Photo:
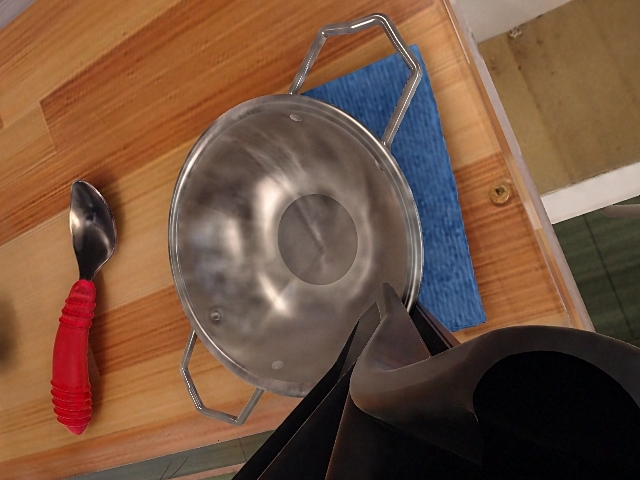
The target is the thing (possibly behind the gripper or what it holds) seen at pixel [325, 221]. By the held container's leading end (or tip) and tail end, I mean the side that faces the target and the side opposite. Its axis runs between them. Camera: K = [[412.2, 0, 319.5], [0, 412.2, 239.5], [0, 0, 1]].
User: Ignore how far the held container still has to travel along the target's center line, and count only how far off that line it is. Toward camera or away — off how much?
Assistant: 1.1 mm away from the camera.
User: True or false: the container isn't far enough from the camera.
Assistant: False
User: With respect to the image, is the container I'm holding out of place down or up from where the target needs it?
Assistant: down
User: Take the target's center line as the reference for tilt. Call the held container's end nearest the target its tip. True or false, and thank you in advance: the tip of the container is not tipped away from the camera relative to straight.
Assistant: True
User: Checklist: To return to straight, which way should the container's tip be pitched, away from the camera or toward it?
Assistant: The tip should be pitched 9° away from the camera.
